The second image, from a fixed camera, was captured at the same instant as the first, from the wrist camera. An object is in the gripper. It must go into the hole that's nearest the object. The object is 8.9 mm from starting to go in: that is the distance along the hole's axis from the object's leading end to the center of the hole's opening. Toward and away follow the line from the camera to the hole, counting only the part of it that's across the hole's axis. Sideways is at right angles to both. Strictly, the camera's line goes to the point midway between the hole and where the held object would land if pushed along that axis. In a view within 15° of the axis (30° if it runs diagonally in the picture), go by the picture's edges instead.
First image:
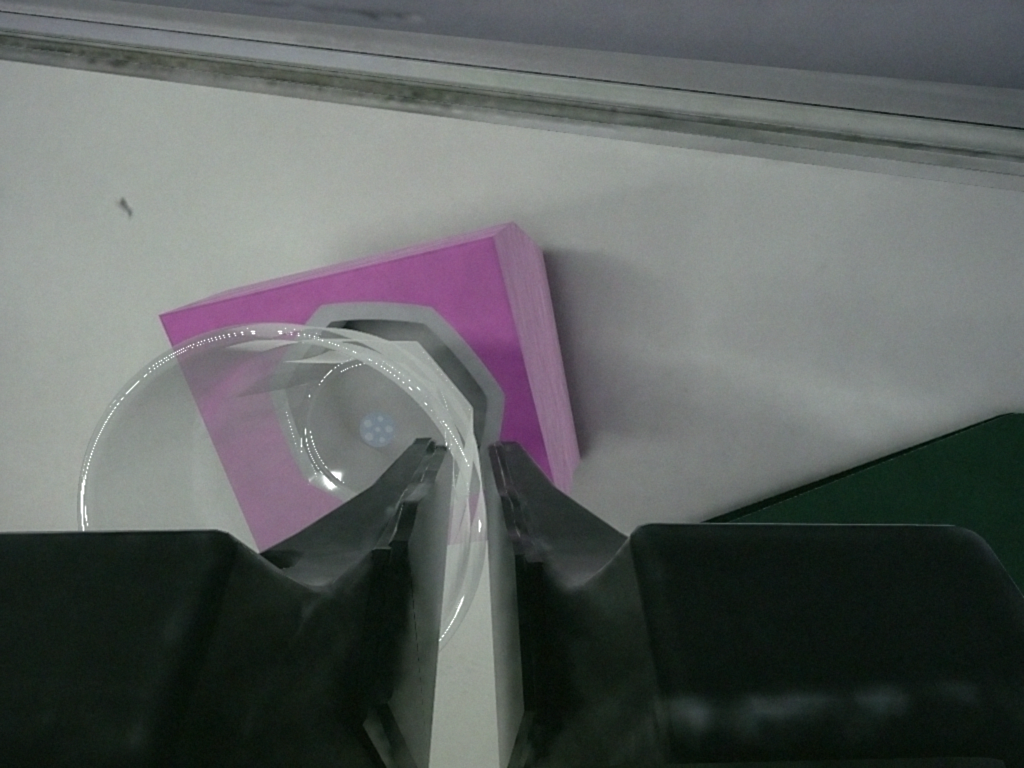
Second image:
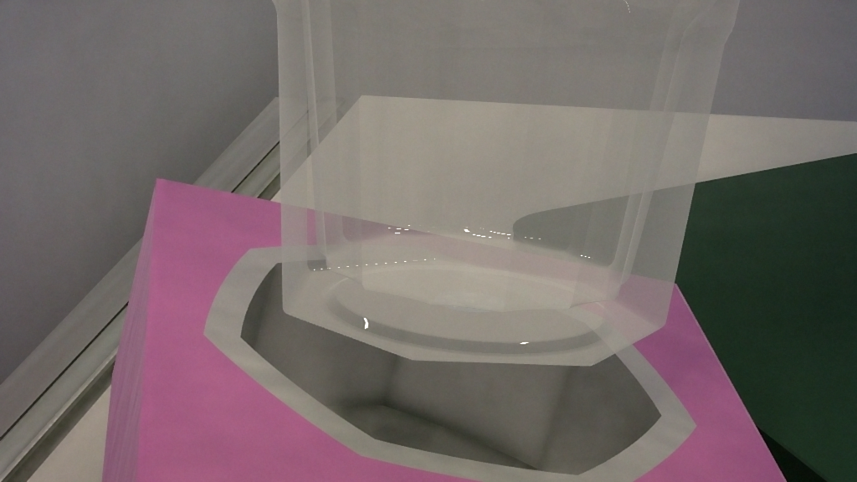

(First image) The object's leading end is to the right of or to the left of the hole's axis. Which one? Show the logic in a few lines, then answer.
Leading end at (378, 428), hole at (385, 415)
Gap along the axis ≈ 8.9 mm
Pushed straight in, it lands at (387, 418)
Its miss has a component of 2.6 px right
Scale that way ≈ 2.81 px/mm
Offset = 2.6 / 2.81 = 0.9 mm
Final answer: right
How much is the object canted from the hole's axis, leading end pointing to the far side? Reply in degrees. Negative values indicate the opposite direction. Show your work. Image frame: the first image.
Leading end at (378, 428)
50 mm back along its center line: (337, 471)
If it were straight, that would be at (315, 503)
The difference has a component of 35.2 px to the near side
At about 3.05 px/mm, that's 35.2 / 3.05 = 11.5 mm
Its tail end leans asin(11.5 / 50) = 13° that way, so its leading end points to the far side
Final answer: 13
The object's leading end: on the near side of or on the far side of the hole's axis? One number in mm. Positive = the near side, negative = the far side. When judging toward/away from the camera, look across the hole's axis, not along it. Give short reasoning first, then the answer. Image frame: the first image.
The first image: leading end at (378, 428), hole at (385, 415)
The second image: leading end at (469, 309), hole at (450, 353)
Let g be the gap along the axis, d the offset away from the first image's camera, and s the offset to the right in the first image
s ≈ 0.9 mm
In the first image it looks 4.9 mm out along the axis: 0.51 g + 0.86 d = 4.9
In the second image it looks 8.2 mm out along the axis: 0.91 g - 0.27 d + 0.33 s = 8.2
Solving: g = 8.8 mm, d = 0.5 mm
Final answer: -0.5
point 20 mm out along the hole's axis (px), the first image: (365, 439)
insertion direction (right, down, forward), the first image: [0.15, -0.34, 0.93]
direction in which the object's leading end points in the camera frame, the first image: [0.01, -0.16, 0.99]
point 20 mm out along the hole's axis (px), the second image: (481, 251)
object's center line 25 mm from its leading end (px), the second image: (482, 167)
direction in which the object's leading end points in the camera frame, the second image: [-0.08, 0.97, 0.24]
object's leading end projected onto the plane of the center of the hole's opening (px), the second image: (455, 354)
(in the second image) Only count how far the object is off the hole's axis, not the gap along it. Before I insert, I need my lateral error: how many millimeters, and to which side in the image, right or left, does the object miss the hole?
0.9 mm, right
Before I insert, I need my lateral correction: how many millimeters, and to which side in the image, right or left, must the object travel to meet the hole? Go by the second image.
0.9 mm, left
